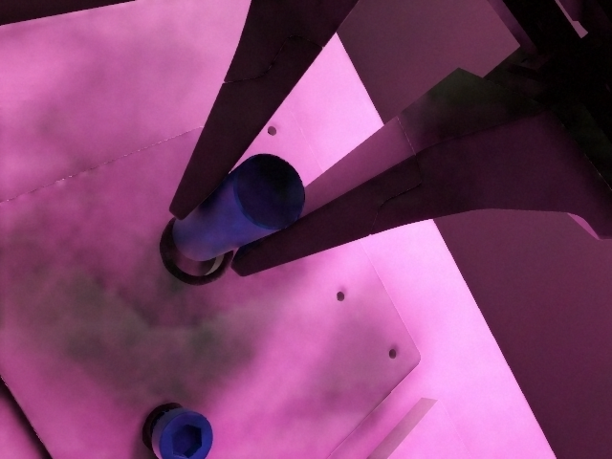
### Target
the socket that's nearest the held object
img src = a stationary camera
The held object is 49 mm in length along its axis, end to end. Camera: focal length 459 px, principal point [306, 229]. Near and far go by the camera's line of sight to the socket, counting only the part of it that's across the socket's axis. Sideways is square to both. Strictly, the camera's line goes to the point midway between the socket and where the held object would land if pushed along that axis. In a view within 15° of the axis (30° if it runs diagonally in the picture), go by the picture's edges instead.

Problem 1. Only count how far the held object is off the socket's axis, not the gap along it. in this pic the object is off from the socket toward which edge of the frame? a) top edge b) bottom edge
a
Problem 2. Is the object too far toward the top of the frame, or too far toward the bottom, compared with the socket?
Too far toward the top
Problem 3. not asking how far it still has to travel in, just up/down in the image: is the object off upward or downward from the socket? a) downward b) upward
b
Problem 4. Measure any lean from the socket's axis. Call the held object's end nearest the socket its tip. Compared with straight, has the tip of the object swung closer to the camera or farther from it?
farther
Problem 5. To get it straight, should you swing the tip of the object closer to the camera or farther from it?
closer
